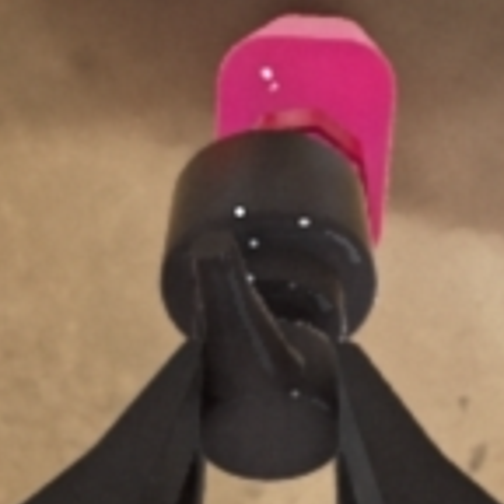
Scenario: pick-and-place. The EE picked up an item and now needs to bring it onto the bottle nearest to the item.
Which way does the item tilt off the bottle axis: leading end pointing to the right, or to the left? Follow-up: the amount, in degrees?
Left, 8 deg
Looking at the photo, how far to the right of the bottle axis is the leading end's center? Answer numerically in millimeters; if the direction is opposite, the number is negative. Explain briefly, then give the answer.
Leading end at (268,210), bottle at (296,198)
Gap along the axis ≈ 9.1 mm
Pushed straight on, it lands at (272,197)
Its miss has a component of 23.7 px to the left
Scale that way ≈ 5.22 px/mm
Offset = 23.7 / 5.22 = 4.5 mm
So: -4.5
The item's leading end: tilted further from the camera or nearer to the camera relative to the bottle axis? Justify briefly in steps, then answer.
Leading end at (268,210)
30 mm back along its center line: (269,333)
If it were straight, that would be at (252,270)
The difference has a component of 63.9 px further from the camera
At about 6.24 px/mm, that's 63.9 / 6.24 = 10.2 mm
Its back end leans asin(10.2 / 30) = 20° that way, so its leading end points nearer to the camera
So: Nearer
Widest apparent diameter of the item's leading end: 195 px
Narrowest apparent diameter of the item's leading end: 153 px
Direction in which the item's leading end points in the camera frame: [-0.02, -0.60, 0.80]
